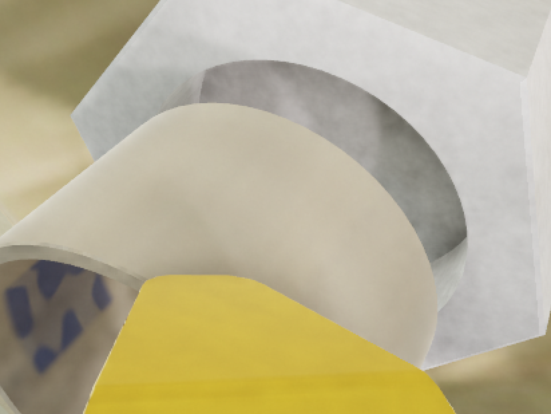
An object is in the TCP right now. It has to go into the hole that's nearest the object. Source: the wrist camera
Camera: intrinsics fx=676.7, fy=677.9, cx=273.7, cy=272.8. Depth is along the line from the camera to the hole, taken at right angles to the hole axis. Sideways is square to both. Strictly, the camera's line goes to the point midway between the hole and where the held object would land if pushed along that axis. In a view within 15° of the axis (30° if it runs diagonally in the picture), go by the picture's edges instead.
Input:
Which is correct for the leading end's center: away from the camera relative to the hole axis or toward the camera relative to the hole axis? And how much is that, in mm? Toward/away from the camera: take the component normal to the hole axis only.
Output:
Toward, 0.1 mm
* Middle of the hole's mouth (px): (294, 220)
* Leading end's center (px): (261, 270)
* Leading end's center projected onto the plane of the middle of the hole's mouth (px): (293, 219)
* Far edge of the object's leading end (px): (208, 352)
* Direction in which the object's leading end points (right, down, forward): [0.46, -0.60, 0.65]
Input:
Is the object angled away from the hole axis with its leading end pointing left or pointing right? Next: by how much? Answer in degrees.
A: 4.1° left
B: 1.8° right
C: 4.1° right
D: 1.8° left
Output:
C
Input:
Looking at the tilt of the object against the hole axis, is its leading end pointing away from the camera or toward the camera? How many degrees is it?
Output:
Away, 1.1°
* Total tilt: 4.3°
